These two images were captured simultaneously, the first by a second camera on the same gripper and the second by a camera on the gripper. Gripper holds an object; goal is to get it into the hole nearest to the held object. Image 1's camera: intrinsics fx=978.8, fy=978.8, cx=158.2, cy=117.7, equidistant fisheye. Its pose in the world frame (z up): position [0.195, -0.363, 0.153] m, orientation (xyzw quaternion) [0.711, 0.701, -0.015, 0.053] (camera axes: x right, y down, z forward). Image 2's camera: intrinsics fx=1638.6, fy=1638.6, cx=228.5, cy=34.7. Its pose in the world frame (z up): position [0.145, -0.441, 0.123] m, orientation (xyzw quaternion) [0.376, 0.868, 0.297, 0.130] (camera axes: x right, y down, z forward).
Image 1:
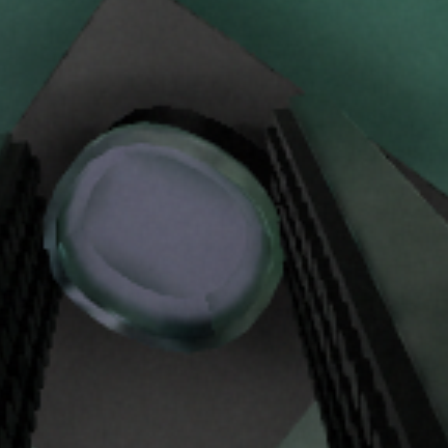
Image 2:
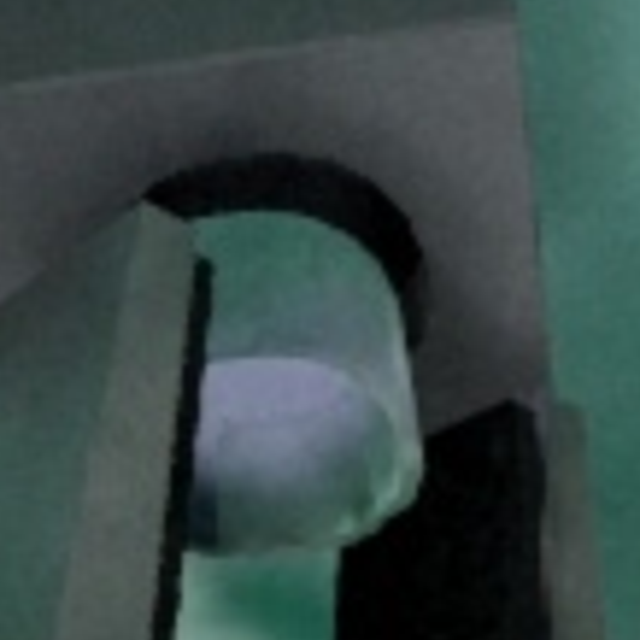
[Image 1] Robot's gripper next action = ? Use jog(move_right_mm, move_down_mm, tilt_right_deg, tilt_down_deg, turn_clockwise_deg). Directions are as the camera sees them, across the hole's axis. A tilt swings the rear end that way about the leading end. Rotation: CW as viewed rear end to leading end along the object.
jog(1.6, -0.6, -4, -1, 0)
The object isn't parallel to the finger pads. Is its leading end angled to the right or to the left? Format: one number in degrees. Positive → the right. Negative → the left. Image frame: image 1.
0
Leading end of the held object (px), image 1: (166, 223)
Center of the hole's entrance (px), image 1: (181, 214)
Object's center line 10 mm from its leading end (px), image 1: (164, 239)
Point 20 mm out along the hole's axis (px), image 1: (168, 242)
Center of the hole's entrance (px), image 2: (272, 288)
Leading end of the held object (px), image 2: (253, 320)
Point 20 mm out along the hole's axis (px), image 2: (277, 495)
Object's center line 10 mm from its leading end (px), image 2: (259, 427)
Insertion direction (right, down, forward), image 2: [0.00, -0.61, 0.79]
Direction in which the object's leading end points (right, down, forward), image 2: [-0.04, -0.66, 0.75]
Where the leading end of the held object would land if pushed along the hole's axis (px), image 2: (252, 282)
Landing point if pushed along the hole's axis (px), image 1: (169, 218)
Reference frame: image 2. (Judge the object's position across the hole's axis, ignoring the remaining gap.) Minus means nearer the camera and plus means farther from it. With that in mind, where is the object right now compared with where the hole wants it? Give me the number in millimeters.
-0.8 mm
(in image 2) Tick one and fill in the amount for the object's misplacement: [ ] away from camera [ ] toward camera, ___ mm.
Toward camera, 0.8 mm
